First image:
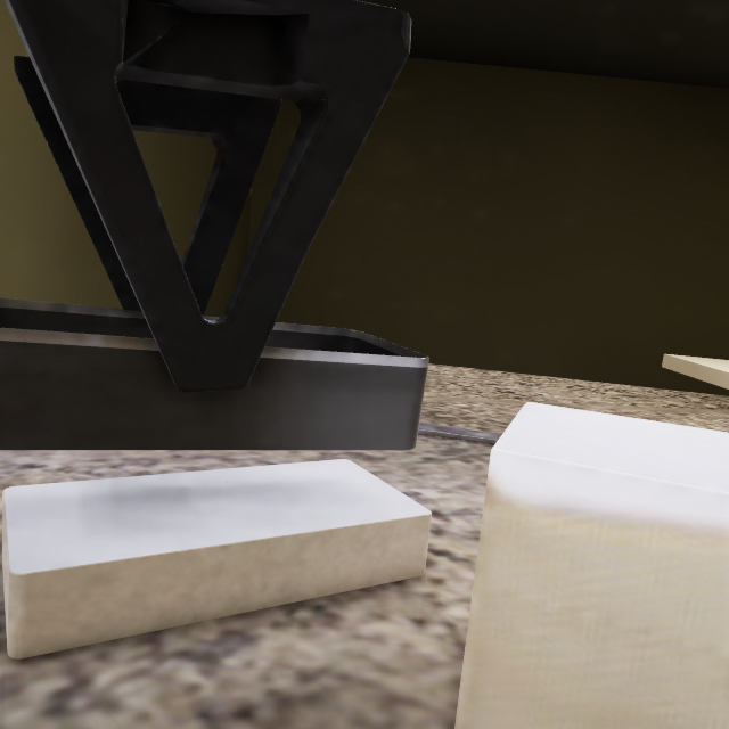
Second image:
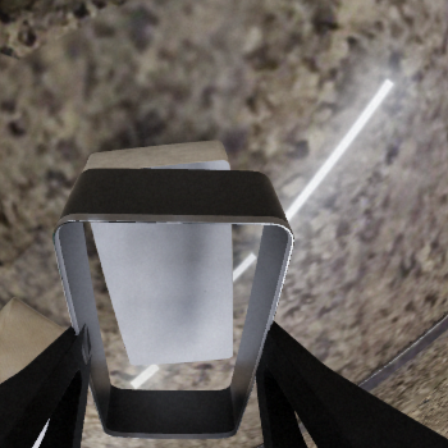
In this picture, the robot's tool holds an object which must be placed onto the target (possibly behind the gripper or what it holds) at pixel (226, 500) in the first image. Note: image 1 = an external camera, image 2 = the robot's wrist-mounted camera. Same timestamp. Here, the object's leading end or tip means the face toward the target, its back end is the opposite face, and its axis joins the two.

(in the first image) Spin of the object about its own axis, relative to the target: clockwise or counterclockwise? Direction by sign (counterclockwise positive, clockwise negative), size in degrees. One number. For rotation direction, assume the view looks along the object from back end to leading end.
-7
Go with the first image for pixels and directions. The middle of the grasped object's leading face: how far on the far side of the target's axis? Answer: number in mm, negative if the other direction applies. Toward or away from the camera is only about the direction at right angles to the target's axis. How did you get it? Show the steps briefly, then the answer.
The first image: leading end at (197, 418), target at (226, 500)
The second image: leading end at (171, 311), target at (169, 285)
Let g be the gap along the axis, d the offset away from the first image's camera, and s the offset to the right in the first image
s ≈ -8.6 mm
In the first image it looks 20.3 mm out along the axis: 0.93 g + 0.37 d + 0.01 s = 20.3
In the second image it looks 0.6 mm across the axis (right is positive): 0.98 d - 0.22 s = 0.6
Solving: g = 22.4 mm, d = -1.3 mm
Answer: -1.3
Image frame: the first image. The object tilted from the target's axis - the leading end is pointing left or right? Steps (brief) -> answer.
Leading end at (197, 418)
10 mm back along its center line: (200, 380)
If it were straight, that would be at (199, 379)
The difference has a component of 1.4 px right
At about 4.1 px/mm, that's 1.4 / 4.1 = 0.3 mm
Its back end leans asin(0.3 / 10) = 2° that way, so its leading end points left
Answer: Left
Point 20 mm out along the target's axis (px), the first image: (231, 427)
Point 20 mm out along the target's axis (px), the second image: (170, 323)
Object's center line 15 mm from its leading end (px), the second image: (171, 346)
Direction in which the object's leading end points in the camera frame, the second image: [-0.01, -0.55, 0.83]
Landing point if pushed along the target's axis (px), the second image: (171, 268)
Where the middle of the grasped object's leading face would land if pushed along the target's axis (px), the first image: (192, 502)
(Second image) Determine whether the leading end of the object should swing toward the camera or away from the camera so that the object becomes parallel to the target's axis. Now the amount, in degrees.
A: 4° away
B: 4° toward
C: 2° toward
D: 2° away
D
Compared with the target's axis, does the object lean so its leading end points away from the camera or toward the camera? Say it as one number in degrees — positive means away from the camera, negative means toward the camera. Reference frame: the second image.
-2
